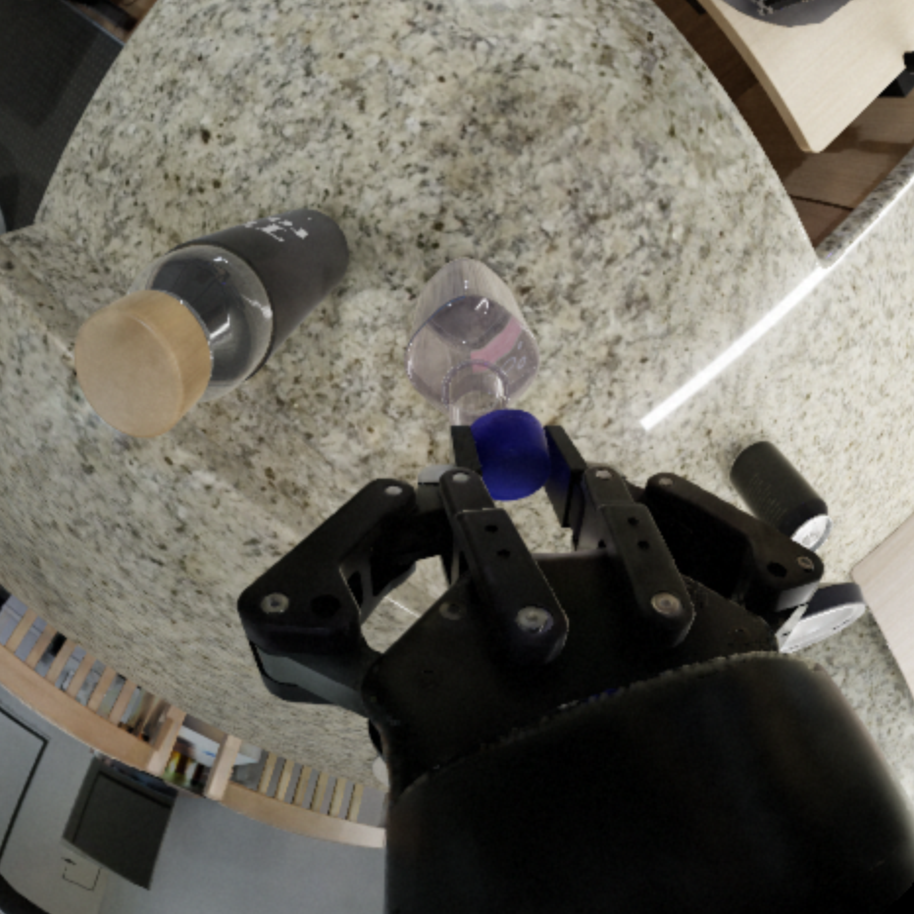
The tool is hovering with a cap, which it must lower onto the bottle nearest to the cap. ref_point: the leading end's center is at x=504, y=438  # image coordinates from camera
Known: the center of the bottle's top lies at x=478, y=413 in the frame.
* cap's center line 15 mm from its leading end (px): x=509, y=468
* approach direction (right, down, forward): [0.04, -0.49, 0.87]
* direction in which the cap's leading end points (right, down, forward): [-0.01, -0.67, 0.75]
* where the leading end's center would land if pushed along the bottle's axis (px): x=498, y=406

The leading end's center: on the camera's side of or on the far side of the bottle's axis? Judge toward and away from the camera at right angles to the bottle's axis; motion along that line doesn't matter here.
camera's side

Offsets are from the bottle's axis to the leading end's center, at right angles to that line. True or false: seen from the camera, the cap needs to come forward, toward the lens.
False

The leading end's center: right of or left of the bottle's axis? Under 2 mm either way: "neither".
right

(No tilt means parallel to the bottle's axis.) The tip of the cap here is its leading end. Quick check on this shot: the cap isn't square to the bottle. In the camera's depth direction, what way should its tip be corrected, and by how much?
Away from the camera, 13°

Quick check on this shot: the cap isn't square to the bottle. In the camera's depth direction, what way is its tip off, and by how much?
Toward the camera, 13°
